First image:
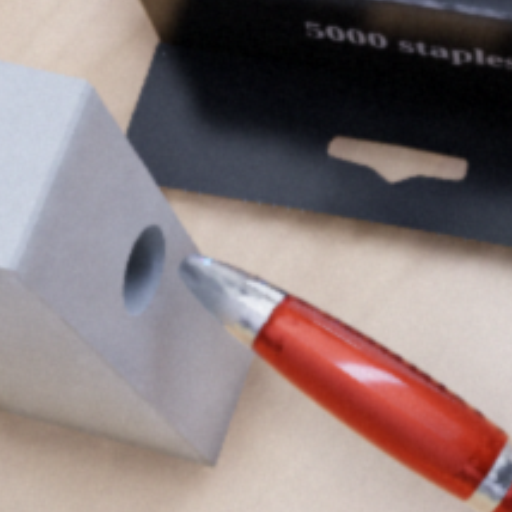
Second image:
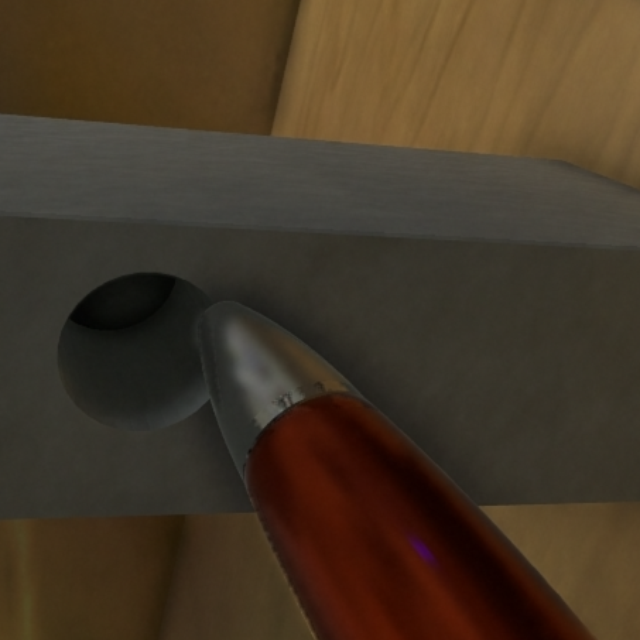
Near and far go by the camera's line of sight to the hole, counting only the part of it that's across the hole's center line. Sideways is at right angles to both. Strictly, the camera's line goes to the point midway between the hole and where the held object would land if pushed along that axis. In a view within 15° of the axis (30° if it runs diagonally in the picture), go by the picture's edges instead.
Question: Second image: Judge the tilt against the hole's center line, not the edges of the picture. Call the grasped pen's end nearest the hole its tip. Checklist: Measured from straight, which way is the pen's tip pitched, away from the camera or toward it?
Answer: The tip is pitched 22° toward the camera.
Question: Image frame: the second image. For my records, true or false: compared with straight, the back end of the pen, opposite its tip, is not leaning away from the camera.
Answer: False
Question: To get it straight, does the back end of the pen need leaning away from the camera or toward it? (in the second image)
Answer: Toward the camera
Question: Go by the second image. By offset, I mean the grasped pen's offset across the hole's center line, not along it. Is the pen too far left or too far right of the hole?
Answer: right
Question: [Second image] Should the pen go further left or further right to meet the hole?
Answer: left
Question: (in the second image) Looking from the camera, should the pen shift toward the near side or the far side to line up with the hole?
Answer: Far side
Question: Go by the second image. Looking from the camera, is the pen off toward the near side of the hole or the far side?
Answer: Near side
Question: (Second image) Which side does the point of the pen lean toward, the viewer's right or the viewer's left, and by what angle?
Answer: The viewer's left, 4°
